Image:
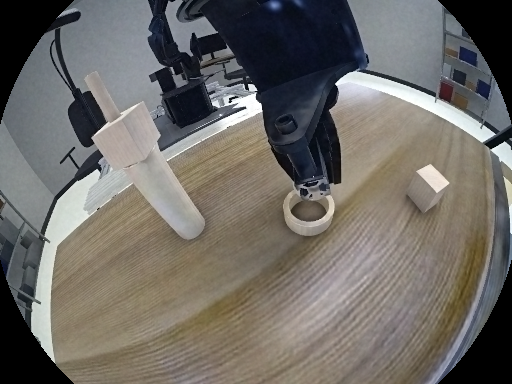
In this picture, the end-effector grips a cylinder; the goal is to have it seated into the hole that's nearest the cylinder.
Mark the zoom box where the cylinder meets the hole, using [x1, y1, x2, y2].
[250, 140, 350, 240]
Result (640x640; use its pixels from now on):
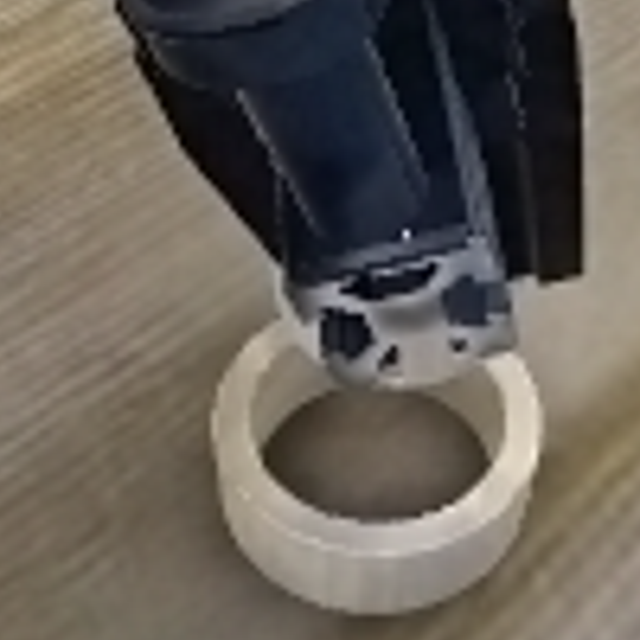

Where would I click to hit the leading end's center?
(397, 283)

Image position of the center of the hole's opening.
(377, 410)

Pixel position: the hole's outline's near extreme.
(370, 521)

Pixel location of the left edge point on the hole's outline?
(248, 405)

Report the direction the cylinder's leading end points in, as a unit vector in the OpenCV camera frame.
[0.21, 0.58, 0.79]

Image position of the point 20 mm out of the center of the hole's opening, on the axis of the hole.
(380, 300)

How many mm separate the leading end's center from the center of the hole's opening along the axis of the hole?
16.5 mm

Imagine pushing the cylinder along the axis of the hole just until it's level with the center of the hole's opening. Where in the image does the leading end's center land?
(393, 373)

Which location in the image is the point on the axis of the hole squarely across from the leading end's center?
(380, 321)

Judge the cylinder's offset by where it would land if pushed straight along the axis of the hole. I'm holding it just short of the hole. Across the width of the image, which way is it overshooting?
To the right.

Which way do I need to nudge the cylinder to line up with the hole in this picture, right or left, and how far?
Left, 1.9 mm

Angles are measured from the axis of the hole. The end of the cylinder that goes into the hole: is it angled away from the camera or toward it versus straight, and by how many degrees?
Away from the camera, 7°

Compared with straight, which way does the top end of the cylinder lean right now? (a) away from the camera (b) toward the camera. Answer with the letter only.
b

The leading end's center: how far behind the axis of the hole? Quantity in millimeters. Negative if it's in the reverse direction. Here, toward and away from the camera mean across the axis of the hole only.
6.1

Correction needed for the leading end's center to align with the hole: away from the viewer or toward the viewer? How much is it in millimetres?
Toward, 6.1 mm
